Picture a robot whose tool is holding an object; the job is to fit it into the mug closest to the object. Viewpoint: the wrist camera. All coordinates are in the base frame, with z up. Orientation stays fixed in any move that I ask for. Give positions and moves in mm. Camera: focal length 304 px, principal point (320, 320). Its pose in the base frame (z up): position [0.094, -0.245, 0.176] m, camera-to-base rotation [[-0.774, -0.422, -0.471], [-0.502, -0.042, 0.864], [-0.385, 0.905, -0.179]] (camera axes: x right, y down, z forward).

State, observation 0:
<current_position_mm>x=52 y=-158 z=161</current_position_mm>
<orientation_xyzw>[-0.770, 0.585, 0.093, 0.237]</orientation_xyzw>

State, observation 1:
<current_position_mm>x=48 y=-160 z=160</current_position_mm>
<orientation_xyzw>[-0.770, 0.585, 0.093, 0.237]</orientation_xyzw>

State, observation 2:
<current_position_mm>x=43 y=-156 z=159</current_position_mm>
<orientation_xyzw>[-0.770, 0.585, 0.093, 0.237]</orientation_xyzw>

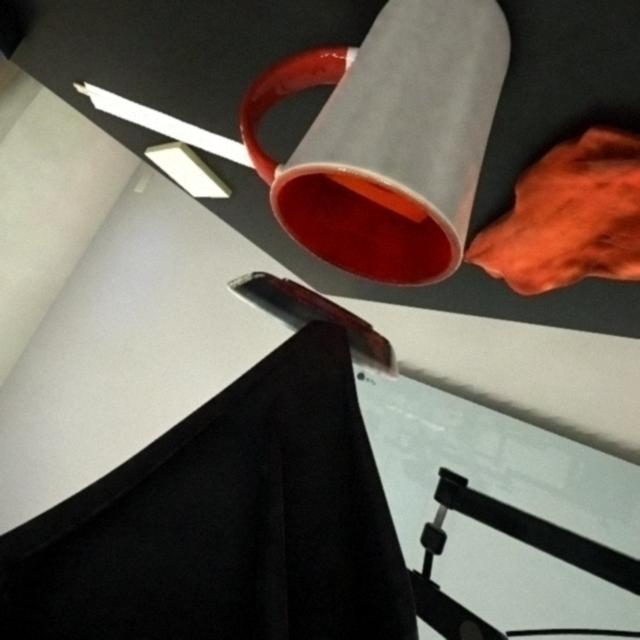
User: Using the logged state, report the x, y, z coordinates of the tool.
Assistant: x=43 y=-156 z=159

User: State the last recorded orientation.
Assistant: [-0.770, 0.585, 0.093, 0.237]
